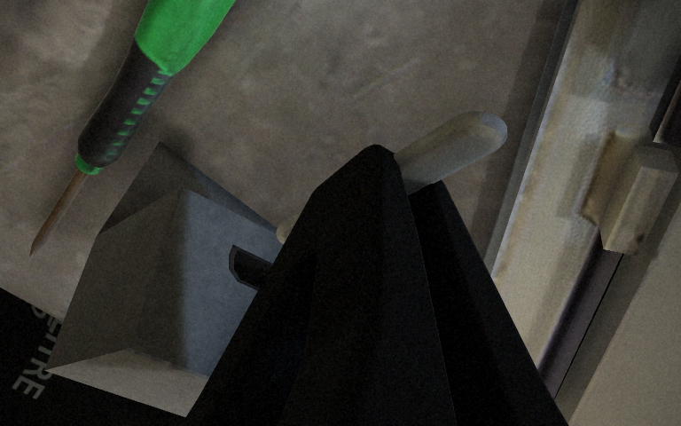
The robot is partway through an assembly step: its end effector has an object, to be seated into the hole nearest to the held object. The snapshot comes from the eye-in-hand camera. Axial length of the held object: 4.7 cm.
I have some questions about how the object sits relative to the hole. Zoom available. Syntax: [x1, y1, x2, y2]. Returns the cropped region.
[190, 200, 310, 320]
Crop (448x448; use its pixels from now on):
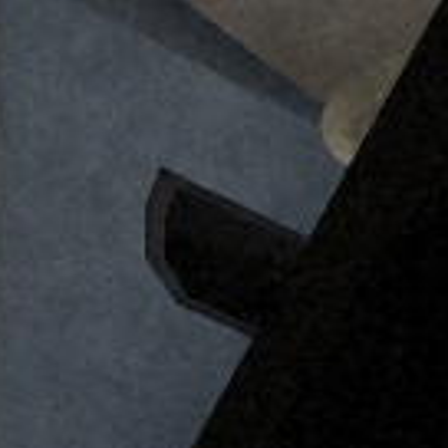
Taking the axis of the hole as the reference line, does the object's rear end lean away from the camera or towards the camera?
Towards
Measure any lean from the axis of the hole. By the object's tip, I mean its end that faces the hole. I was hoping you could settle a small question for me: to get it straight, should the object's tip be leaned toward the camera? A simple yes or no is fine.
Yes
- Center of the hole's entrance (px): (243, 269)
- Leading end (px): (357, 163)
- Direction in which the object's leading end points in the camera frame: [-0.53, 0.30, 0.79]
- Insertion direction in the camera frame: [-0.61, 0.24, 0.75]
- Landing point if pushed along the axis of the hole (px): (225, 213)
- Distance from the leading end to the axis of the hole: 2.7 mm
